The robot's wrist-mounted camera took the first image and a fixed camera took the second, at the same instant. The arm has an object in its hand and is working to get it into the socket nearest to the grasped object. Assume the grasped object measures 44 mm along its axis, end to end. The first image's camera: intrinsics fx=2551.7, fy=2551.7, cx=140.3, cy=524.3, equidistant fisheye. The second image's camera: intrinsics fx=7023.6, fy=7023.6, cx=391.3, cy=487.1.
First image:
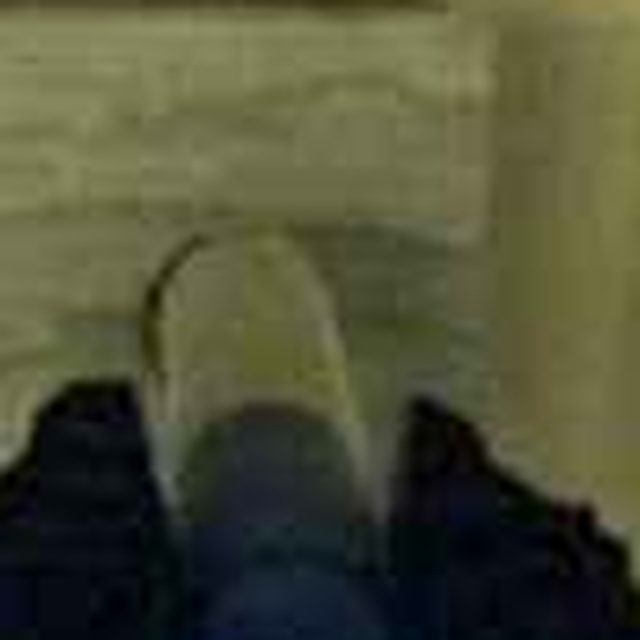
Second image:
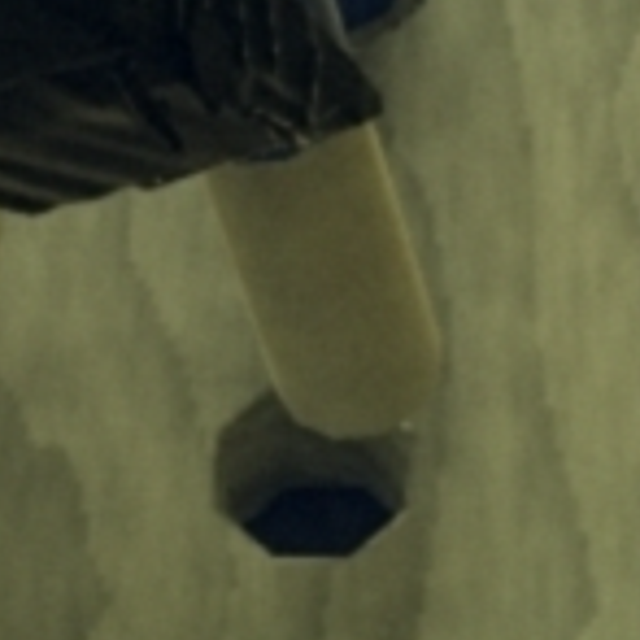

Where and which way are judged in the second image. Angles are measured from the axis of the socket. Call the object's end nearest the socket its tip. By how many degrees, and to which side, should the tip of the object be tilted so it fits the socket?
7° to the left
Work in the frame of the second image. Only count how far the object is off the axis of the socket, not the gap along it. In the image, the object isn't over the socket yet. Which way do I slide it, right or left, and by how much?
Left, 2.9 mm
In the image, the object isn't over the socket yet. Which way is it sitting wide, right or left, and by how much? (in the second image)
Right, 2.9 mm
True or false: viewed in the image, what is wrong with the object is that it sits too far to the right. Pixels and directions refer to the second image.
True
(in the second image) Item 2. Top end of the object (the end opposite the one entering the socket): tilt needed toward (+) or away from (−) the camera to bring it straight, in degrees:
2°
